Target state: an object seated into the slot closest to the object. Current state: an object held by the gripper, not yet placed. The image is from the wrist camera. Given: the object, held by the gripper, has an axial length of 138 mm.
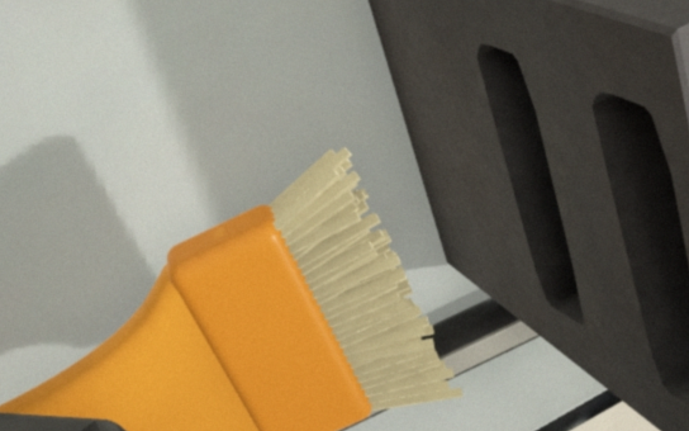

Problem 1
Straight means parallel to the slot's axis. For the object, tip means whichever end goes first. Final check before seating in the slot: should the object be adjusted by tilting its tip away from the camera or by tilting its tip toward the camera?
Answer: It should be adjusted by tilting its tip 14.9° away from the camera.

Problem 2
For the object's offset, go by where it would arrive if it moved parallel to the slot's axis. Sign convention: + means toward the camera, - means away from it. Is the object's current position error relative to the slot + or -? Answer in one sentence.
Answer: The error is +.

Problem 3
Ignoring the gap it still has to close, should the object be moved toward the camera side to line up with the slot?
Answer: No

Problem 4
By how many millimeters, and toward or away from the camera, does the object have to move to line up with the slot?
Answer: 2 mm away from the camera.

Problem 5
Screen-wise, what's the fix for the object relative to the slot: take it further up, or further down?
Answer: Take it further up on the screen.

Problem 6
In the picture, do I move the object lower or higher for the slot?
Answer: Move it higher in the picture.
